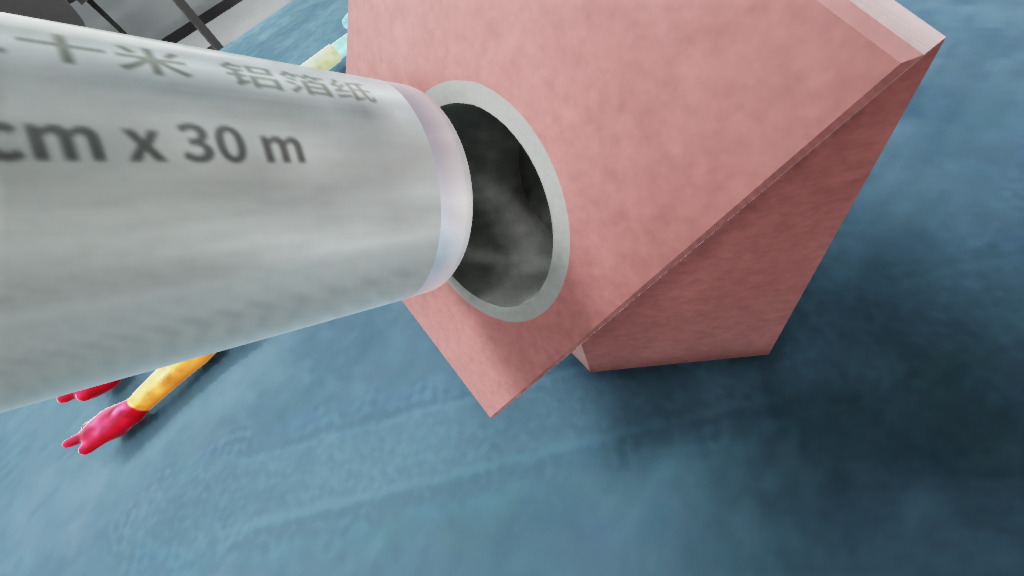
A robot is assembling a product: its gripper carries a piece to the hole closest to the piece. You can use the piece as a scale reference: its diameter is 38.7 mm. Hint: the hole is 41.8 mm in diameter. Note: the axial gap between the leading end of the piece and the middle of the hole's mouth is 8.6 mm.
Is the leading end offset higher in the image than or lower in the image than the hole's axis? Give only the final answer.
higher
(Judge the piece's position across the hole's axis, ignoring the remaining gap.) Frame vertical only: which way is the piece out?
Toward the top
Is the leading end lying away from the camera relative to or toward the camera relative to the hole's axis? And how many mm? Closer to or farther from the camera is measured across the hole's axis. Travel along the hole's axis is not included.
away, 5 mm
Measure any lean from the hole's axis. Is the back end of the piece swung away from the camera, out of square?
No
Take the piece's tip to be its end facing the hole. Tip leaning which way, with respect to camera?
Away from the camera.
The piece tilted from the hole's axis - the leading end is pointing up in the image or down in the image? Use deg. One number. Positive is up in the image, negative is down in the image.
-11.2
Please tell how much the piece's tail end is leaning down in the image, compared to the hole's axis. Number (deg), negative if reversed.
-11.2
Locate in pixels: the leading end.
(411, 195)
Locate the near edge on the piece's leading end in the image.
(475, 170)
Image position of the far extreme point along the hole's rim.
(424, 228)
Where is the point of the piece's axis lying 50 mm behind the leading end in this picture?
(14, 218)
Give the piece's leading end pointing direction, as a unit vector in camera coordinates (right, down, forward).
[0.66, -0.22, 0.72]
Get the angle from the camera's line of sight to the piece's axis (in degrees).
55.4°
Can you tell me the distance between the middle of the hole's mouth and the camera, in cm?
8.3 cm
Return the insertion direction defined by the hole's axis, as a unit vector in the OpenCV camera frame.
[0.69, -0.41, 0.60]
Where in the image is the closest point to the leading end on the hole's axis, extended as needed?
(439, 228)
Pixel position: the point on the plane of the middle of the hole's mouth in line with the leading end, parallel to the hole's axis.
(446, 183)
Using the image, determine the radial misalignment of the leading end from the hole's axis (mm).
9 mm
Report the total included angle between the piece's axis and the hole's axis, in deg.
13.1°
